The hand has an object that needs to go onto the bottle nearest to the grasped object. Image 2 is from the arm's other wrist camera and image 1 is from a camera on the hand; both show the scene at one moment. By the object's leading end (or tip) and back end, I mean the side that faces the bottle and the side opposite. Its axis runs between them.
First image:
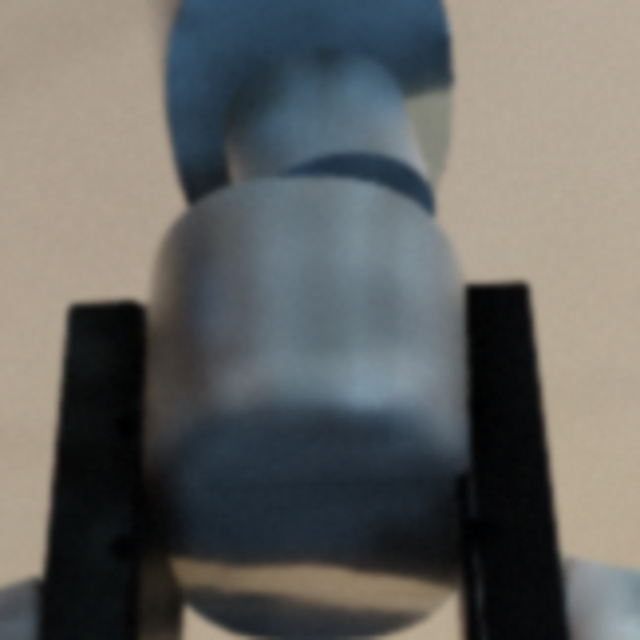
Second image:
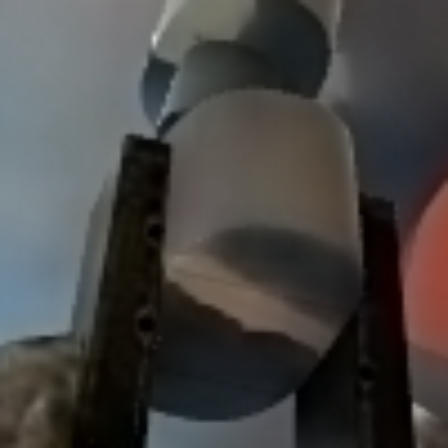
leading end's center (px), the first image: (313, 338)
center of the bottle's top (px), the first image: (340, 225)
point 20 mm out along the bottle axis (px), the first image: (385, 394)
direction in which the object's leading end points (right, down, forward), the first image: [-0.05, -0.85, 0.53]
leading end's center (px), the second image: (235, 195)
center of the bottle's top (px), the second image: (211, 147)
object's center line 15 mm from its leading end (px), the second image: (233, 294)
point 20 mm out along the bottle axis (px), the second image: (177, 266)
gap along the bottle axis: 9.1 mm
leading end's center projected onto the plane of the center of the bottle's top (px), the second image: (247, 143)
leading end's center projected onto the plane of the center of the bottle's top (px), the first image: (295, 265)

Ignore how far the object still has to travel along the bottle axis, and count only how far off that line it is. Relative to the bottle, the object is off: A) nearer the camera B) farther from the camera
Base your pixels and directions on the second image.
A

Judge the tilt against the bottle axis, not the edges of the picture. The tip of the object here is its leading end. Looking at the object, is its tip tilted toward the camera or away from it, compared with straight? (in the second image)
away

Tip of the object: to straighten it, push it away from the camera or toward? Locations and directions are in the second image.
Toward

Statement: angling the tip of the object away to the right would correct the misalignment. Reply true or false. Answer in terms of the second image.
true

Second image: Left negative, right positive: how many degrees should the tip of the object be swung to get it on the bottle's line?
11°
